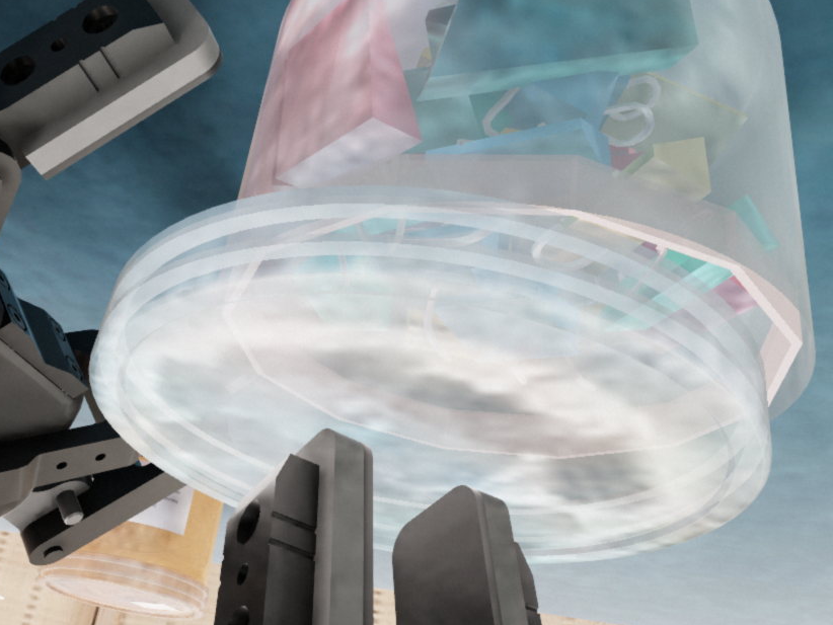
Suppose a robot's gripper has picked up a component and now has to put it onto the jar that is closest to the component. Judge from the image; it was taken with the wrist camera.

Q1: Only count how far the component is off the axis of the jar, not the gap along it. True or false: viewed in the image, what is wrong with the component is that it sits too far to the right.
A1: False

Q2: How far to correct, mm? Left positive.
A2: -11.8 mm

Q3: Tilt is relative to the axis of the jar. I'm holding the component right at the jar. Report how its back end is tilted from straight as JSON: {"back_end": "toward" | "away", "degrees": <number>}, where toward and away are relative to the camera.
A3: {"back_end": "toward", "degrees": 3}

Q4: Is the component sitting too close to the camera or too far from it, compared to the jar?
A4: Too close

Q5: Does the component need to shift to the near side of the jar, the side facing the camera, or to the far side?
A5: far

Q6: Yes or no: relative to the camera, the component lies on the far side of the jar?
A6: No
